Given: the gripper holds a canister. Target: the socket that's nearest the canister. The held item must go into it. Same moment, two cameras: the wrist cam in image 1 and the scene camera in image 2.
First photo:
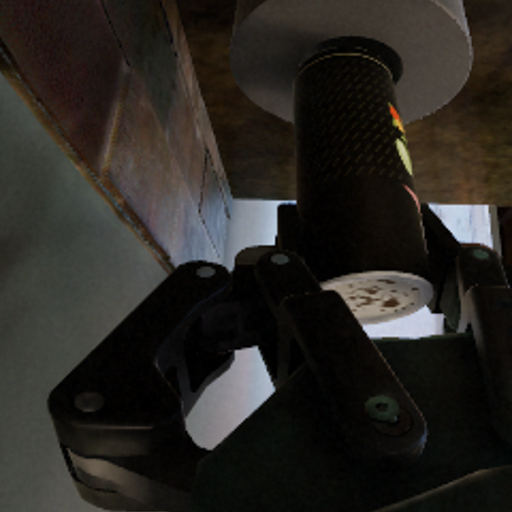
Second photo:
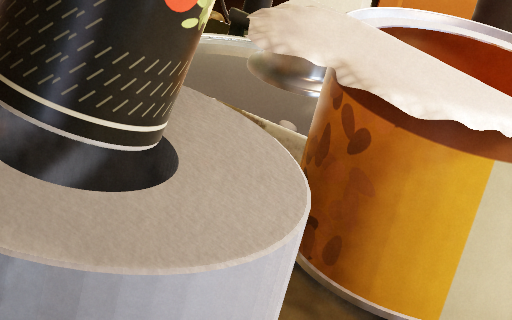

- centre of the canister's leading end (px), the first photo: (342, 83)
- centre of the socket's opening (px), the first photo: (351, 70)
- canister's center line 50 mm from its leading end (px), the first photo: (356, 187)
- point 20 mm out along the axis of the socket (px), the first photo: (352, 111)
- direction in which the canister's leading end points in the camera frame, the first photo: [-0.02, -0.82, 0.57]
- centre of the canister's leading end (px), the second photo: (68, 106)
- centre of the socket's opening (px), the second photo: (79, 141)
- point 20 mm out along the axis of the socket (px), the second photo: (97, 51)
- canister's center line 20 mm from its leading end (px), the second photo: (102, 15)
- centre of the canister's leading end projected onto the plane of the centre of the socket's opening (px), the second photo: (62, 135)
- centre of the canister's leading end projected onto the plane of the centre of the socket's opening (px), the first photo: (342, 70)

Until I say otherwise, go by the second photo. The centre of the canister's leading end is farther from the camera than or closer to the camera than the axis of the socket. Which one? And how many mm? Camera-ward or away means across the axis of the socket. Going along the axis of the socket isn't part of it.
farther, 1.3 mm

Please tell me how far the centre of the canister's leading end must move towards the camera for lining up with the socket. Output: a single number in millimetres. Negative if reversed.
1.3

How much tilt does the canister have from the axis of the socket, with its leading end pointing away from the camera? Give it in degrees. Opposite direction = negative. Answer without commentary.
-7

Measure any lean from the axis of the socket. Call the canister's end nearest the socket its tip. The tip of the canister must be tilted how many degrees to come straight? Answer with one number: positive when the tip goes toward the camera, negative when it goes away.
-7°

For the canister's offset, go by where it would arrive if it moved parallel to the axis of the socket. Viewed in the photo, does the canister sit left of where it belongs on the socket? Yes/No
Yes

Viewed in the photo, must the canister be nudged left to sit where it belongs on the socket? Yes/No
No

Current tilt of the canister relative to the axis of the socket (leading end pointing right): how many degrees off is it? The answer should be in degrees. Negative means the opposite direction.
-9

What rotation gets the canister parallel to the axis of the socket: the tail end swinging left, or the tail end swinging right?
left

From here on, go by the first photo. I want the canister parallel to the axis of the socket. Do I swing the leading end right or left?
right

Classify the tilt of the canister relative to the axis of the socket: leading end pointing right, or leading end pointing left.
left

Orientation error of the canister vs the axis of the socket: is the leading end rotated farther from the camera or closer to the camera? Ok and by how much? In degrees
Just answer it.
farther, 10°

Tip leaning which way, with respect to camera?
Away from the camera.

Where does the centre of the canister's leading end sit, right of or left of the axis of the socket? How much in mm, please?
left, 3.7 mm

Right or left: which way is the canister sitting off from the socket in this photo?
left
